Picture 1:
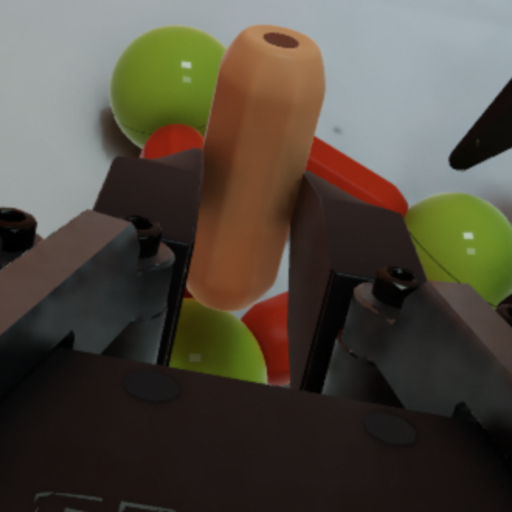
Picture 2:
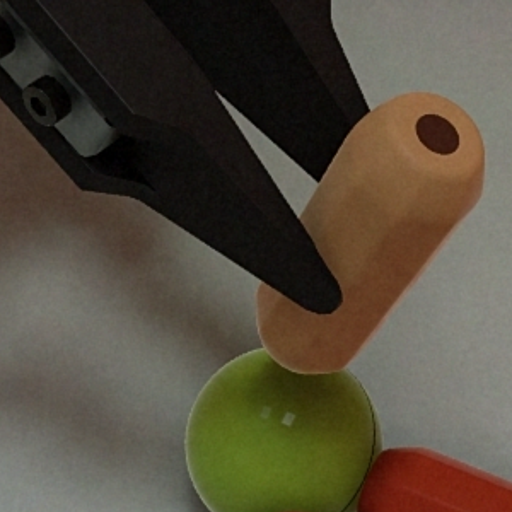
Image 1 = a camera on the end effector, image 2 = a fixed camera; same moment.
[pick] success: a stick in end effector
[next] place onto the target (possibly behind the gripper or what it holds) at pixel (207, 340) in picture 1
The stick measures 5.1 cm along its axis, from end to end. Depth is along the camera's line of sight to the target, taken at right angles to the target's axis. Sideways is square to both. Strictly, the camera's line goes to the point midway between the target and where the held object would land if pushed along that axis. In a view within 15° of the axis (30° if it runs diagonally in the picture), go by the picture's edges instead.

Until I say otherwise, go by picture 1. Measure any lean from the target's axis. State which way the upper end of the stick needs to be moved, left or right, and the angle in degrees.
Right, 13 degrees
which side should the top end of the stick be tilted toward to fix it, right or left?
right
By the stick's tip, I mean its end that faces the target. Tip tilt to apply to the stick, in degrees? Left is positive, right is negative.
+13°
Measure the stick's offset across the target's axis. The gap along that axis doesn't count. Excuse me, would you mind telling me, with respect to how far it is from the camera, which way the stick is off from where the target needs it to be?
Too far from the camera
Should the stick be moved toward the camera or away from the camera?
toward the camera
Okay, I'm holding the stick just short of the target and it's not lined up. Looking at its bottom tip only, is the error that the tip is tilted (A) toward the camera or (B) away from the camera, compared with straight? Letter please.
A
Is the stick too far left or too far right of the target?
left
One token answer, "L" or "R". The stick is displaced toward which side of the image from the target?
L
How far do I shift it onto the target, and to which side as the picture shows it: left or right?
2.1 mm to the right
